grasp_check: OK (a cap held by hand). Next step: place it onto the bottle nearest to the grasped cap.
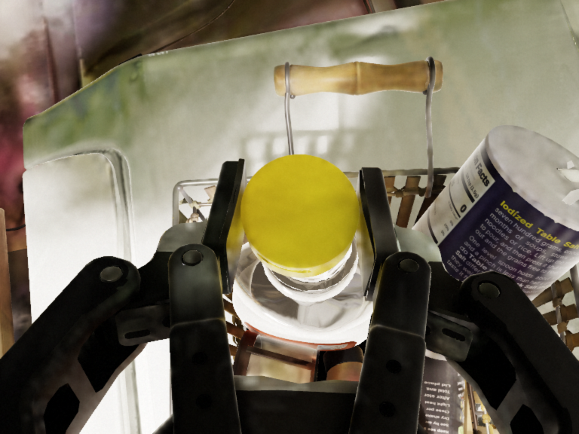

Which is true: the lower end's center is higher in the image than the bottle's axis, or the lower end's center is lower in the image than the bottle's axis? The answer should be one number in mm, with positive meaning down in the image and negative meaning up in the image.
0
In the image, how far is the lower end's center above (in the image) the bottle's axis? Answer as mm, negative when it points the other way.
0
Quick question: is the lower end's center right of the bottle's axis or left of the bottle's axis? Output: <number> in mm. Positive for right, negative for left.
-4
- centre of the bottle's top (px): (311, 233)
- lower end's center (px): (299, 223)
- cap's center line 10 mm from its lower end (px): (299, 214)
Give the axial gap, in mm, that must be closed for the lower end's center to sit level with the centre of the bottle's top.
Hard to tell when looking along the axis: about 6 to 24 mm. A side view would settle it.
